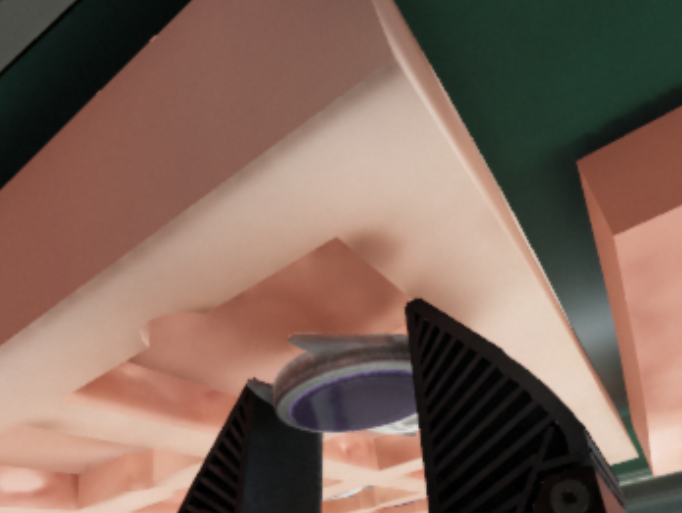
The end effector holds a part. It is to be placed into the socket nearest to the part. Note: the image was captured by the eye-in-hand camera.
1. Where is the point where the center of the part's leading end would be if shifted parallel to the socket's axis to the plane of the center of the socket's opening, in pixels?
(356, 358)

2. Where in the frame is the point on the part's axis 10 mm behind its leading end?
(364, 405)

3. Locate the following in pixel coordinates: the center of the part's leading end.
(357, 367)

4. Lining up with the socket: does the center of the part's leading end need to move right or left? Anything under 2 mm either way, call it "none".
Left

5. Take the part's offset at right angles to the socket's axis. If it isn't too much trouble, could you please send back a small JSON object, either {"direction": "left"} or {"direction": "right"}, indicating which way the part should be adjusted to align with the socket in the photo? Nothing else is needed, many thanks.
{"direction": "left"}

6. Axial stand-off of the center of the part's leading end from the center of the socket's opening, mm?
2.6 mm

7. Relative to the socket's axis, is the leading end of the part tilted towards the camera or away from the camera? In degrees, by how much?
0 deg

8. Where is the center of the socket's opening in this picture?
(277, 373)

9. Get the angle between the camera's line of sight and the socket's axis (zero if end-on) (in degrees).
63 deg

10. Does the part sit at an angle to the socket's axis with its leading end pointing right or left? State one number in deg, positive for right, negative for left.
0

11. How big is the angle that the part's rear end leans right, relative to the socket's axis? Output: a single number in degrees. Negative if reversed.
0
